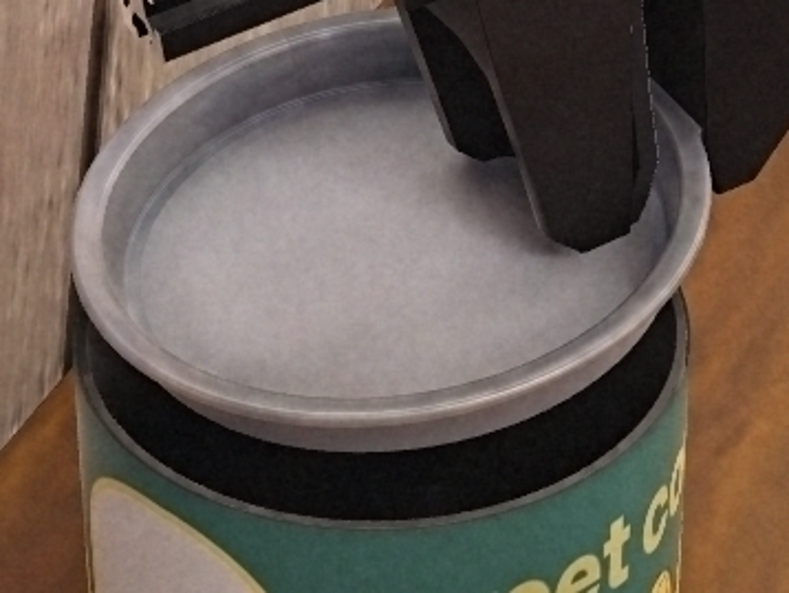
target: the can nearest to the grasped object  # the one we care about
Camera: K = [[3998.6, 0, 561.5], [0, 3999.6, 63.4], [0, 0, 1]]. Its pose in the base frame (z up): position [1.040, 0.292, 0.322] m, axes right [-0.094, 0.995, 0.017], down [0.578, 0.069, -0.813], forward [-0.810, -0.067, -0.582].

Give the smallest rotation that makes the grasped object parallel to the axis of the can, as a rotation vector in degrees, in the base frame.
[-5, -3, 0]

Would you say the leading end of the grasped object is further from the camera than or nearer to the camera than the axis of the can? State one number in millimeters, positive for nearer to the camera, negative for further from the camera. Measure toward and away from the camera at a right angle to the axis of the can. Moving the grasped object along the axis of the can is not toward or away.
-4.3

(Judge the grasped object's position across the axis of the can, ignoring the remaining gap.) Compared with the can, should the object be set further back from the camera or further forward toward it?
Further forward

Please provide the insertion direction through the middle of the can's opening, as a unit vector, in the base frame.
[0.00, 0.00, -1.00]

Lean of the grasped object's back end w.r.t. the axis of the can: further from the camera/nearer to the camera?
Nearer

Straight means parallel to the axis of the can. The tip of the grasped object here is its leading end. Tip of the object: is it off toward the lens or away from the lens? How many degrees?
Away from the lens, 2°

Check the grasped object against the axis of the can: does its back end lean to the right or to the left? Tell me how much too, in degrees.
Left, 6°

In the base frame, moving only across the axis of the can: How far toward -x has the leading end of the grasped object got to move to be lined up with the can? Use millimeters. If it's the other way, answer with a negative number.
-4.5
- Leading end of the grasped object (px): [397, 260]
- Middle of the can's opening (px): [382, 328]
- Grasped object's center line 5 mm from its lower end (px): [392, 224]
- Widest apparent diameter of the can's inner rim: 591 px
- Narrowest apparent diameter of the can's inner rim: 373 px
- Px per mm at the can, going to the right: 9.5
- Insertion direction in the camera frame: [-0.02, 0.81, 0.58]
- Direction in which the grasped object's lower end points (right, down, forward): [0.08, 0.79, 0.61]
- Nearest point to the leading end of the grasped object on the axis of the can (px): [381, 286]
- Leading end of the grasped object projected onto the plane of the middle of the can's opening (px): [397, 302]
